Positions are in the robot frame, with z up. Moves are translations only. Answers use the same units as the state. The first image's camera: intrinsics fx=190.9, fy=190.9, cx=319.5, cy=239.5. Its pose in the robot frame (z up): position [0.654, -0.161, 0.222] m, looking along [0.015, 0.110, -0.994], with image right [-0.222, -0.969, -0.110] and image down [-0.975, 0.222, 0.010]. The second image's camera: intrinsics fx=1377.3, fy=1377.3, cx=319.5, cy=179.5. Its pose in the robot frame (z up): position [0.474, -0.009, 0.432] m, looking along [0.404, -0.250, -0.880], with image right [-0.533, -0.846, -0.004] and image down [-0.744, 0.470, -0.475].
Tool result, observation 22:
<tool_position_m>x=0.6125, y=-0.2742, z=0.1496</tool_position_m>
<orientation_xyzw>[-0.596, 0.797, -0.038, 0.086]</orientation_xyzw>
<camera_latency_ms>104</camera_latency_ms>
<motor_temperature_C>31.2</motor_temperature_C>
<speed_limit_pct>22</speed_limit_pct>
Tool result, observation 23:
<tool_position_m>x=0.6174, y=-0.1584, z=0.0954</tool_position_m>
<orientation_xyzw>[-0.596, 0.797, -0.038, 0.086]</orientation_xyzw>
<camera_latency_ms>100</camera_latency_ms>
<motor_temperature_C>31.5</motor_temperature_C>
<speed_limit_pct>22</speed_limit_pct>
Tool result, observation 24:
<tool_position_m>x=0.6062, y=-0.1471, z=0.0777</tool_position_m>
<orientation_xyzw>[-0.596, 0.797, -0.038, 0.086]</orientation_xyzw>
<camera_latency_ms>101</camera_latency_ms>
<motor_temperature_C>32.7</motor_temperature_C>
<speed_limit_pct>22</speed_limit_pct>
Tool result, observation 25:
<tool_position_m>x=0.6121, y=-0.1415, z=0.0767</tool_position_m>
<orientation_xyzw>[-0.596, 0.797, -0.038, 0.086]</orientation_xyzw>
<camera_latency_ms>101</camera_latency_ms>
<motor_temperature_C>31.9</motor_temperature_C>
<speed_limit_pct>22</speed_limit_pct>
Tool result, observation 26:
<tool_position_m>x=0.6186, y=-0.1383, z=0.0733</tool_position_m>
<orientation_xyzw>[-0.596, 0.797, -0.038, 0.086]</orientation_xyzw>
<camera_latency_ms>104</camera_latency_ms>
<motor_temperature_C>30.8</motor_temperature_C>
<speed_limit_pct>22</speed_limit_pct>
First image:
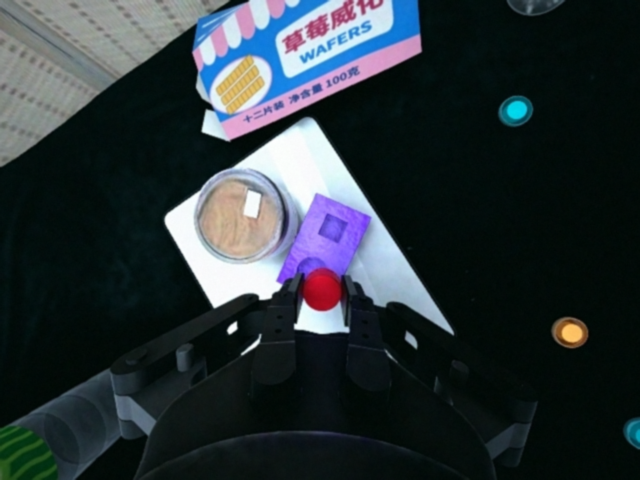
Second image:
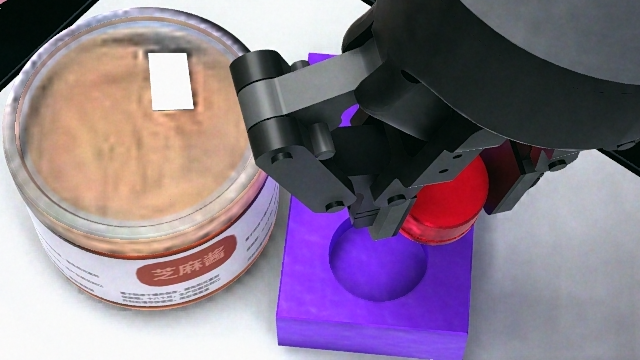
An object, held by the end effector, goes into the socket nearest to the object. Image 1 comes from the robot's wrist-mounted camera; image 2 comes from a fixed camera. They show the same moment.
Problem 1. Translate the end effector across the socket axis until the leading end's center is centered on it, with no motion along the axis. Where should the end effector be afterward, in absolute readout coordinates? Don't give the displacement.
x=0.6251, y=-0.1252, z=0.0733

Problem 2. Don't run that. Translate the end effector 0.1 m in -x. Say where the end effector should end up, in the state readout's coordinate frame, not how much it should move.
x=0.5186, y=-0.1383, z=0.0733

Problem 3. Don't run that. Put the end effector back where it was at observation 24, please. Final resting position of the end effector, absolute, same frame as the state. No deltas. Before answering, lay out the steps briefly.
Now at x=0.6186, y=-0.1383, z=0.0733
Move by x=-0.0124, y=-0.0088, z=0.0044
x: 0.6186 - 0.0124 = 0.6062
y: -0.1383 - 0.0088 = -0.1471
z: 0.0733 + 0.0044 = 0.0777
Final answer: x=0.6062, y=-0.1471, z=0.0777

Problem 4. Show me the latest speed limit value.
22%
